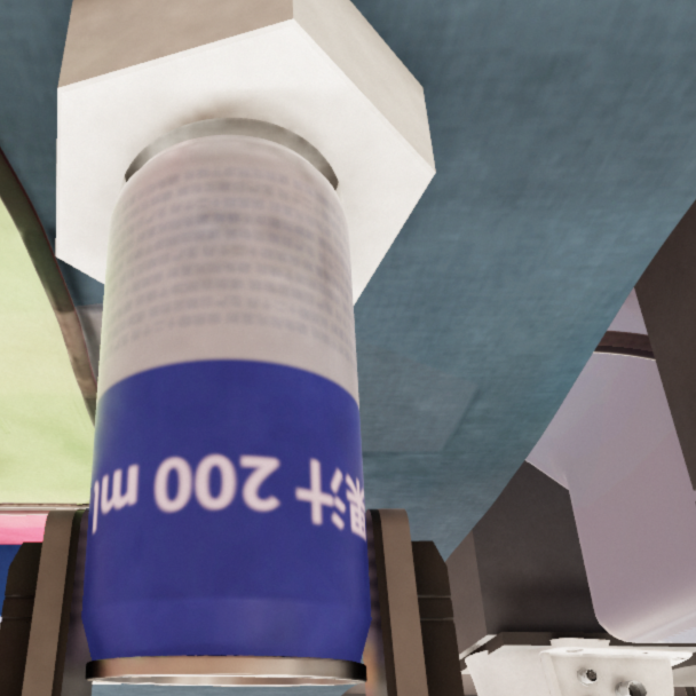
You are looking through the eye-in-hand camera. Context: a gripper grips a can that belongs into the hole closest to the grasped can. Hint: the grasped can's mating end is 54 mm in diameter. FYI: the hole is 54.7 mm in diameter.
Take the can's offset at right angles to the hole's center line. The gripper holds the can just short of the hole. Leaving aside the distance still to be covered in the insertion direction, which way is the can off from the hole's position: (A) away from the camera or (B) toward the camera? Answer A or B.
B

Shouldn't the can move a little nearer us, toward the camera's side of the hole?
No

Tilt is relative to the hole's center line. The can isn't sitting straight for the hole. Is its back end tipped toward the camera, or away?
Away
